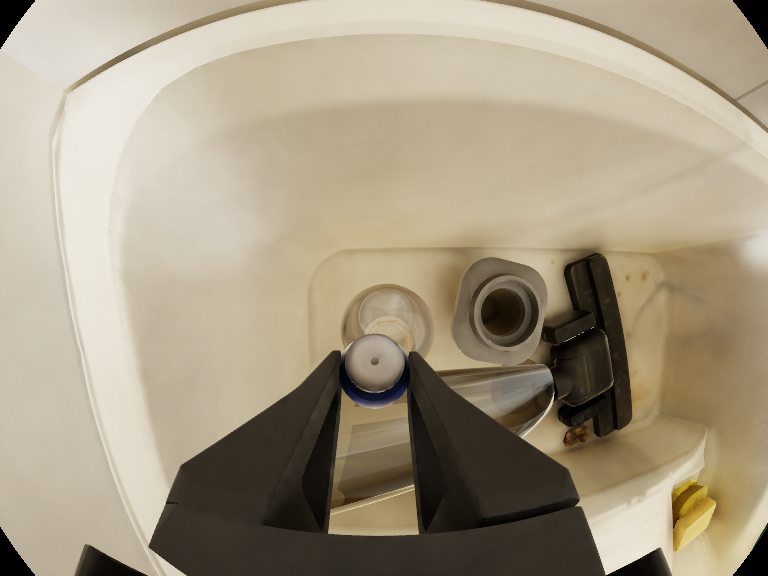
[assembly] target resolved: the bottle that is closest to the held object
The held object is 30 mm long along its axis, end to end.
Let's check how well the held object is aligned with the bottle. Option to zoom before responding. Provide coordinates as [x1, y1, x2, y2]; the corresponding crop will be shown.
[310, 280, 470, 440]
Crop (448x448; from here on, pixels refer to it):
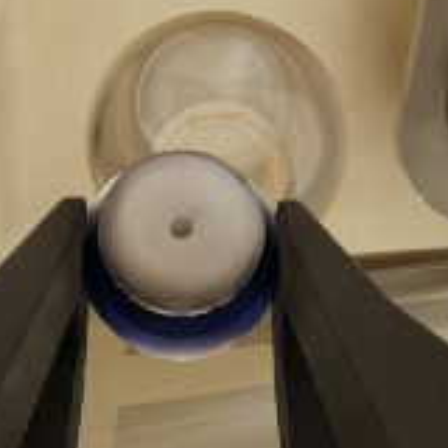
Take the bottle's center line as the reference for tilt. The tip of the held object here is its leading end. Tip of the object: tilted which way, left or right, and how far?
2° to the left
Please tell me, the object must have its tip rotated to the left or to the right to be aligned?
To the right.
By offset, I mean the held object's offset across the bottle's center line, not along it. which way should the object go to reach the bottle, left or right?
right
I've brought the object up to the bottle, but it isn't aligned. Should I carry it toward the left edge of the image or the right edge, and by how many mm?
The right edge, 6 mm
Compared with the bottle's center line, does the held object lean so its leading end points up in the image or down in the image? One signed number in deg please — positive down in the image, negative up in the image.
23
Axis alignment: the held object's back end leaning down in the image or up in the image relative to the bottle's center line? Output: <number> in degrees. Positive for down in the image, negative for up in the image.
-23
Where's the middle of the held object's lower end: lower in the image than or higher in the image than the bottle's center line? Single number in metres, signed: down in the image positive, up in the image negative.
0.010
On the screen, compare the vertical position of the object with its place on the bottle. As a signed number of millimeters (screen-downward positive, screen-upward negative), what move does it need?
-10 mm
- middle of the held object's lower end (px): [180, 268]
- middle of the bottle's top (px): [219, 182]
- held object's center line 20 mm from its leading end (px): [181, 243]
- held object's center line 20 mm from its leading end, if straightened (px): [175, 310]
